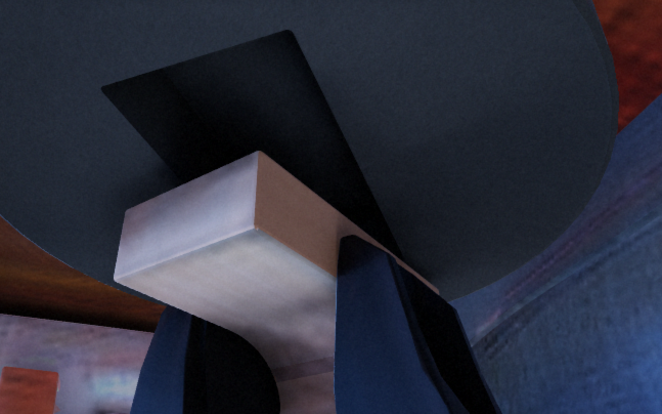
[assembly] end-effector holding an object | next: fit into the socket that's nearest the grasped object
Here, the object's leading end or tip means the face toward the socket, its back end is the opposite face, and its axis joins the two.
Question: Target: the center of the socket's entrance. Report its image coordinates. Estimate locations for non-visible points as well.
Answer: (279, 189)
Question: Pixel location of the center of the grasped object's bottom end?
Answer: (301, 253)
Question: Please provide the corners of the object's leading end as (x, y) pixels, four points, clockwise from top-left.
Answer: (124, 209), (260, 147), (439, 288), (326, 317)
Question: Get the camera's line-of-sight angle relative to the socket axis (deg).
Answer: 52
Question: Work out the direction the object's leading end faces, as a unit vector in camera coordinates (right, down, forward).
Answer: [0.00, -0.88, 0.47]
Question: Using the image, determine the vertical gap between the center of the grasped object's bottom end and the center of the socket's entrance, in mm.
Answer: 4.8
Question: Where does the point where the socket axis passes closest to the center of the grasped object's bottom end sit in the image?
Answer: (277, 211)
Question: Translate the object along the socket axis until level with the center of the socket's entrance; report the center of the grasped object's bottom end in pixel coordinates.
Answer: (302, 233)
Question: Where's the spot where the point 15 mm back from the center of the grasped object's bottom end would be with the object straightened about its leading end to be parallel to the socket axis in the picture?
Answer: (297, 324)
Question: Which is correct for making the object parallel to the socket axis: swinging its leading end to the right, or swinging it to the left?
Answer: Right
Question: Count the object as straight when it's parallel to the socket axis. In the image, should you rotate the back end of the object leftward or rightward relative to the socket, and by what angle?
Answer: Leftward, 2°
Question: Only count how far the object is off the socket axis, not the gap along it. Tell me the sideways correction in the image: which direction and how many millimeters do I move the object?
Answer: Left, 4.8 mm
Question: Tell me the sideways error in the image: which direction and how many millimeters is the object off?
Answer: Right, 4.8 mm
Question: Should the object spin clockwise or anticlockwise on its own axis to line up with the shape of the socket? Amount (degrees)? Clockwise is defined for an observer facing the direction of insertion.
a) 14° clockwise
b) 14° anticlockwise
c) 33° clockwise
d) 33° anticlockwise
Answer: a
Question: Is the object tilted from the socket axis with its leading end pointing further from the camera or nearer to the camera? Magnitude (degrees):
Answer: 5° nearer
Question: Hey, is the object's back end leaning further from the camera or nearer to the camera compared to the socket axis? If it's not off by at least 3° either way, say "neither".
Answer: Further
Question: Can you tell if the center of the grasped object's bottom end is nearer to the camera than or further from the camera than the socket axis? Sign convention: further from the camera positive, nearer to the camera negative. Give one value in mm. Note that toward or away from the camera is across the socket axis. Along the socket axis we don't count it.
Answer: 13.0
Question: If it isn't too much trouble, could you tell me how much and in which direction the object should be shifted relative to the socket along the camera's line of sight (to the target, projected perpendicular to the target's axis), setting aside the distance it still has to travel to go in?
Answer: 13.0 mm toward the camera
